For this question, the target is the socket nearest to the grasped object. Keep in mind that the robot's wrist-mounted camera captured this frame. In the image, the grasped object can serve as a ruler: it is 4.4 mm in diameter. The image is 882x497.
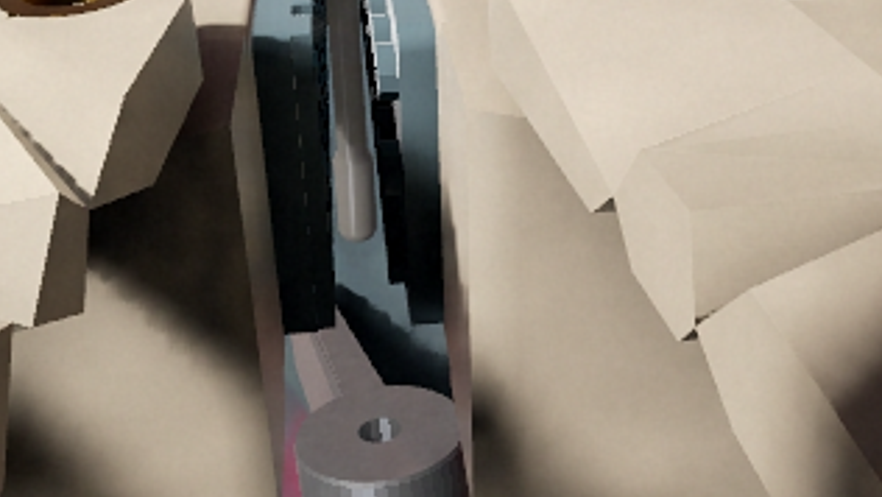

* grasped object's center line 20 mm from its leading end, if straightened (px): (335, 57)

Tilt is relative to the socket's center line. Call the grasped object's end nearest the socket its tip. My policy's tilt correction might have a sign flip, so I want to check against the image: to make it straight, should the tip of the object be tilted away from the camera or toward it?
The tip should be tilted toward the camera.
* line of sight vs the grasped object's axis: 64°
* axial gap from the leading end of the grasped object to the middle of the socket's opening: 23.7 mm
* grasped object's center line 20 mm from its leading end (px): (346, 60)
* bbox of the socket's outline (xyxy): [358, 418, 401, 442]
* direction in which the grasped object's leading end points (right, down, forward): [0.06, 0.96, 0.28]
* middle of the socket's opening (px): (379, 430)
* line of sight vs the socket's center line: 59°
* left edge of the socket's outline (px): (357, 433)
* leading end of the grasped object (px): (358, 234)

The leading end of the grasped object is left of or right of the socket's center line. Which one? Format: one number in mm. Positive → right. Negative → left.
0.6

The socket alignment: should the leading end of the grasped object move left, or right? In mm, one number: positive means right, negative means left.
-0.6
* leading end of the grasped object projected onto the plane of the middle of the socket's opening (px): (384, 429)
